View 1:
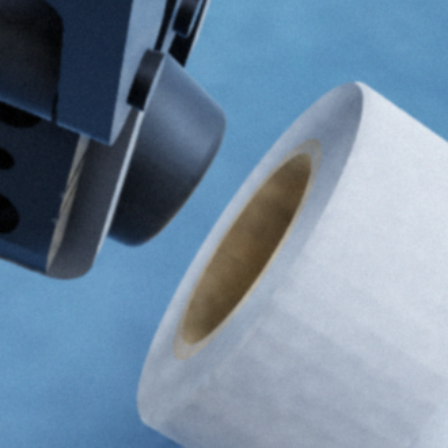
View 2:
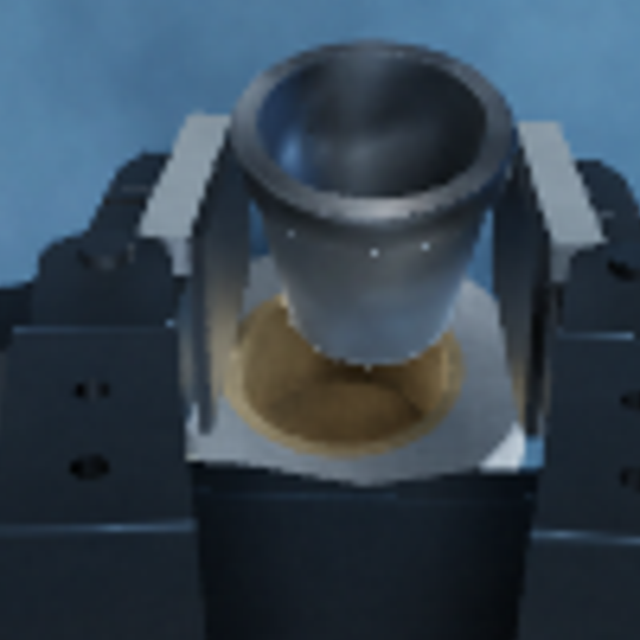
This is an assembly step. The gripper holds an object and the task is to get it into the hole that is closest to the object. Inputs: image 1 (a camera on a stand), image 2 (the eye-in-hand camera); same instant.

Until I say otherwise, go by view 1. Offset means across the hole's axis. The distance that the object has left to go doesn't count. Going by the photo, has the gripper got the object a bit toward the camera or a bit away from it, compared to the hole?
A bit away from the camera, 3 mm.
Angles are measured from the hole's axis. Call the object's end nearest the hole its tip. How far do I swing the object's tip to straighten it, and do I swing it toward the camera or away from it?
2°, toward the camera
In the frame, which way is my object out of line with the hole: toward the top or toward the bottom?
top
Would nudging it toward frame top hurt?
Yes
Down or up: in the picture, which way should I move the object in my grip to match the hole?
down
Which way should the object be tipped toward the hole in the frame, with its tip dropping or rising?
rising
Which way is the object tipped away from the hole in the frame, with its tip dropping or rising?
dropping
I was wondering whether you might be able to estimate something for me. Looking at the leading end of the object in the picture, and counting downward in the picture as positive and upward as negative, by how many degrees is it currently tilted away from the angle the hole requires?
+2°
